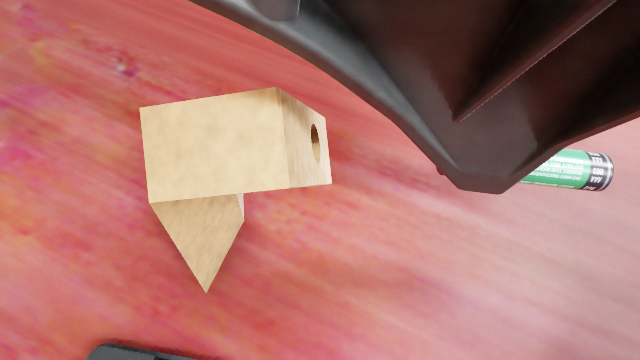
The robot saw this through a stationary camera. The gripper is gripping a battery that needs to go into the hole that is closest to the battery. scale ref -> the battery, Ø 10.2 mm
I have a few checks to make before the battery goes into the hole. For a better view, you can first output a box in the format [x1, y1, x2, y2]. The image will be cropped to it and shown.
[250, 10, 600, 360]
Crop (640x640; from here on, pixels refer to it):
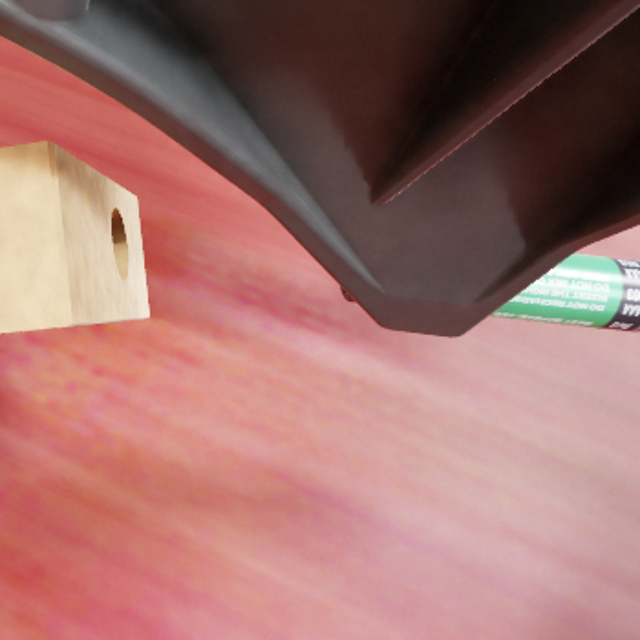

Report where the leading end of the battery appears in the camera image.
(342,264)

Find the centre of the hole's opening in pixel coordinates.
(120,244)

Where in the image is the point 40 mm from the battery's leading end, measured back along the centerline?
(614,294)

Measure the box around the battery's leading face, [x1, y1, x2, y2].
[330, 229, 354, 299]

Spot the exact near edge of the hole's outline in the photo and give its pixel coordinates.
(112,244)

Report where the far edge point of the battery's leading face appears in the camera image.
(331,262)

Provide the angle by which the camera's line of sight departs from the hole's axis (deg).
78°

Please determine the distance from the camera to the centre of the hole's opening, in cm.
12.5 cm

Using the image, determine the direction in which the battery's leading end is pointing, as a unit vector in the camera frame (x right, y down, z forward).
[-0.99, -0.10, -0.08]

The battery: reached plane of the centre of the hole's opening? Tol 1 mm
No

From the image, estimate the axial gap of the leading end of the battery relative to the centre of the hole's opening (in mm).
31.2 mm

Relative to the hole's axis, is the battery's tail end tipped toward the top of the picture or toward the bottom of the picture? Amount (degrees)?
Down, 13°

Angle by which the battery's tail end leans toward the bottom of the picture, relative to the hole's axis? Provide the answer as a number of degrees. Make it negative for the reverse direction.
13

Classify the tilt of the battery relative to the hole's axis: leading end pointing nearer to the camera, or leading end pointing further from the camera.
Nearer

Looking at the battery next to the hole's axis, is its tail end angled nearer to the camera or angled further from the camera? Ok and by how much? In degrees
Further, 16°

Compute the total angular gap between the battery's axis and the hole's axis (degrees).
20°
